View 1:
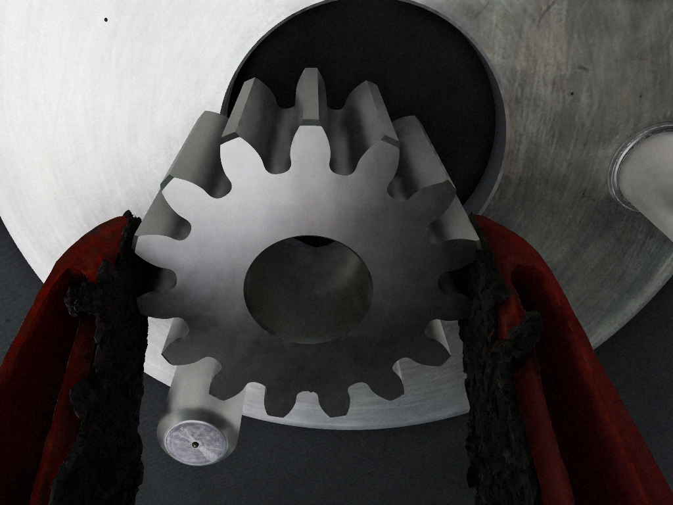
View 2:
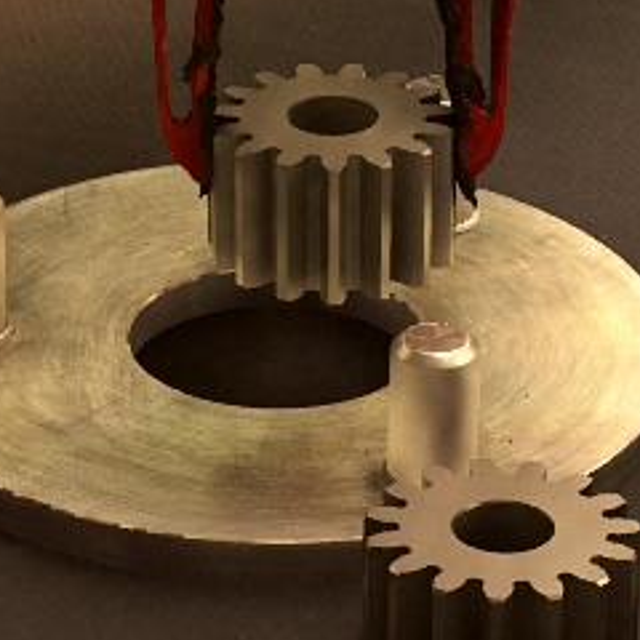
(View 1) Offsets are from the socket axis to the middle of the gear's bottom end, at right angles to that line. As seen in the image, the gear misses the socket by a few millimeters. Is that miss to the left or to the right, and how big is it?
To the left, 9.7 mm

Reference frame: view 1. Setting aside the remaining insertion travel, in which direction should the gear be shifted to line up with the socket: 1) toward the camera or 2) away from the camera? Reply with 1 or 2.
1

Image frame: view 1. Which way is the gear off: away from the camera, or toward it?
away

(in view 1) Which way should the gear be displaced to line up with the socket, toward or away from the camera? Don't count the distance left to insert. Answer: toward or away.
toward
